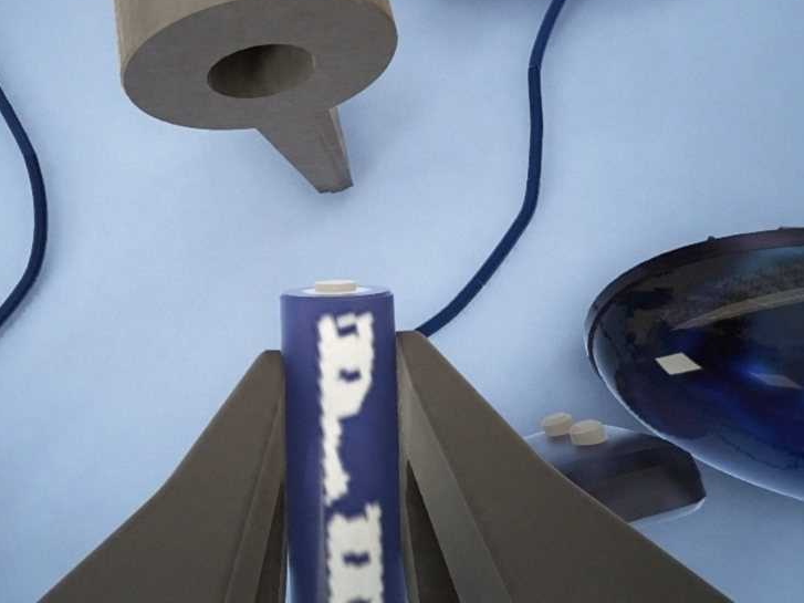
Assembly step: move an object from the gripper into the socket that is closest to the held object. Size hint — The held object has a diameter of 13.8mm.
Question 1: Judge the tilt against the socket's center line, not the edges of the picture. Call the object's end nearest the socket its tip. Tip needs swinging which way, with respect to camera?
Away from the camera.
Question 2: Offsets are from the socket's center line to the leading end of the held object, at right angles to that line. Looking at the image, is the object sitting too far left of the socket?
No
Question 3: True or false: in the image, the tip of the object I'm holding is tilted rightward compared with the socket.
True
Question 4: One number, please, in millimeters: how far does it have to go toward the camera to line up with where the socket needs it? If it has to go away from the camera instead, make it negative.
-1.2 mm
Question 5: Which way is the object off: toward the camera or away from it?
Toward the camera, 1.2 mm.
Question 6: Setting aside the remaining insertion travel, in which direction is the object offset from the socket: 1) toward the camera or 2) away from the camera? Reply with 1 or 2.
1
